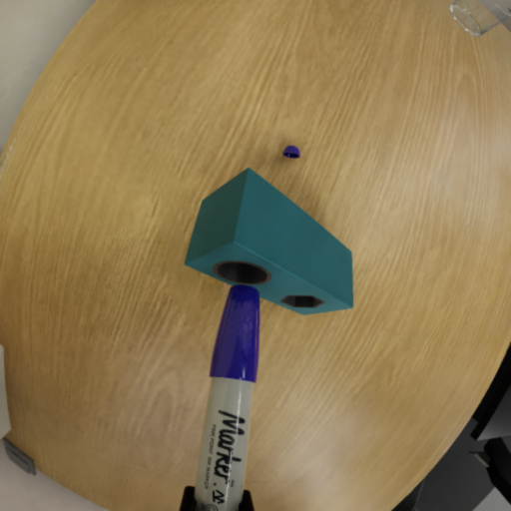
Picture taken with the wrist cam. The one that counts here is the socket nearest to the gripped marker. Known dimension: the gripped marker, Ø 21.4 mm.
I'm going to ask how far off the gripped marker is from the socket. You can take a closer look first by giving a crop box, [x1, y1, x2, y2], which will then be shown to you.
[140, 130, 390, 380]
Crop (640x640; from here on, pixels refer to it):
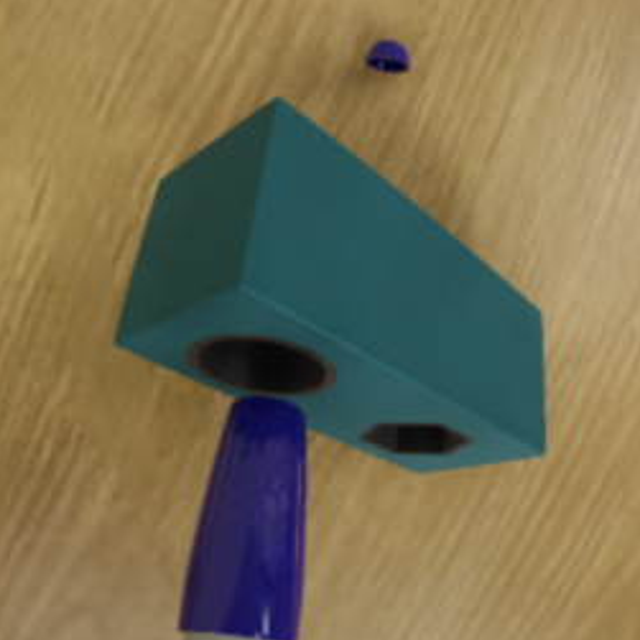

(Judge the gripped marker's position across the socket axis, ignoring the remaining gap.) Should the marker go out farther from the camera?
No

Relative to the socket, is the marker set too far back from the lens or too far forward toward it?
Too far back from the lens, 5.7 mm.

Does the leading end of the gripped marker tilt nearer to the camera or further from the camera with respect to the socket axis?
further
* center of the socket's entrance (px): x=261, y=368
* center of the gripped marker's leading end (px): x=267, y=413
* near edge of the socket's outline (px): x=264, y=341
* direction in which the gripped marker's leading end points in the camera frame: [0.10, -0.83, 0.55]
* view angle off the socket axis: 68 degrees
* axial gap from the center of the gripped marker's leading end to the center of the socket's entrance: 7.0 mm
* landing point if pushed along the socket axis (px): x=272, y=380
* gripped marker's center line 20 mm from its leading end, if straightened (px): x=252, y=512
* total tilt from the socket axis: 7 degrees
